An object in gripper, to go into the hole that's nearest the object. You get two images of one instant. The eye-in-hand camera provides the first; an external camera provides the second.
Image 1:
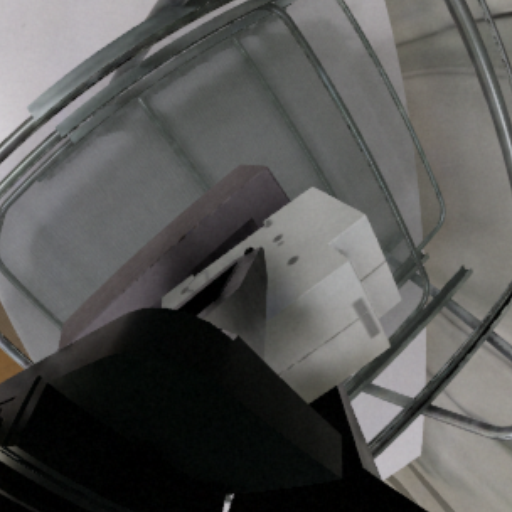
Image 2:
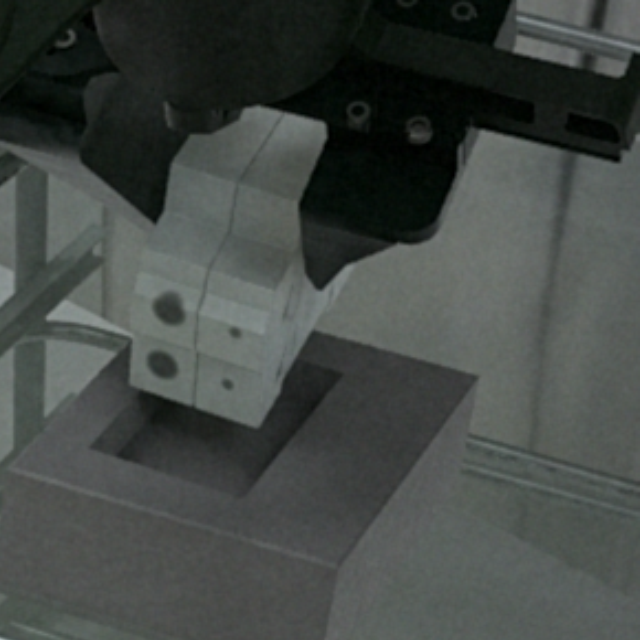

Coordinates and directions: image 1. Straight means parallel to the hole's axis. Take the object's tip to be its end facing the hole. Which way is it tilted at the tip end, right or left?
right

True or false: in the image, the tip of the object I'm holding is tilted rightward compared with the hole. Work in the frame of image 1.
True
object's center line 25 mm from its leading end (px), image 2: [252, 239]
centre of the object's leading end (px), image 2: [244, 324]

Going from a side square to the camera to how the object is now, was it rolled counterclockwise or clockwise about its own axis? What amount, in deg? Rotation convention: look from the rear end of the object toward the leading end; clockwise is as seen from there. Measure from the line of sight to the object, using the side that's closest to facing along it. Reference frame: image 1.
15° counterclockwise

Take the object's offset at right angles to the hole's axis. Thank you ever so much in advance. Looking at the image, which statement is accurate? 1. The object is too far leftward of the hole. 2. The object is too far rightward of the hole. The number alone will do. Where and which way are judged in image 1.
2

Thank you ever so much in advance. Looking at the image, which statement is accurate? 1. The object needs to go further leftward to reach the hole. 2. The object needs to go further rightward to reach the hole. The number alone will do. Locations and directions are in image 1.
1
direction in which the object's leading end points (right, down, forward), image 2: [0.02, 0.72, 0.70]
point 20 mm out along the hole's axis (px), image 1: [222, 337]
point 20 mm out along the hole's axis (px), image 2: [232, 331]
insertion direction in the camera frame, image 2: [-0.09, 0.85, 0.52]
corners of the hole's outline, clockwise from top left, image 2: [198, 327], [347, 369], [243, 498], [84, 451]
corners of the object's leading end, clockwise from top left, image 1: [158, 298], [311, 187], [352, 253], [212, 351]
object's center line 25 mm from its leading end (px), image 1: [272, 311]
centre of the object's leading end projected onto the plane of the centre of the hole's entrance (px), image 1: [247, 267]
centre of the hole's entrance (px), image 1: [208, 315]
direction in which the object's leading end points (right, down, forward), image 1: [-0.22, -0.44, 0.87]
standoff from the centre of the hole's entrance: 10.8 mm
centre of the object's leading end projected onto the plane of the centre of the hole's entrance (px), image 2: [237, 365]
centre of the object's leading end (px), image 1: [257, 275]

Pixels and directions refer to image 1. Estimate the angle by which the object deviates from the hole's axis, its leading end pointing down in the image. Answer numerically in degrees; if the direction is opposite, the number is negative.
-8

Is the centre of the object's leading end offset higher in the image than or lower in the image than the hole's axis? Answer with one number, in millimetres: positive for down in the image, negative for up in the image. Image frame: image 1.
-17.6
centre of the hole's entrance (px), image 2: [219, 409]
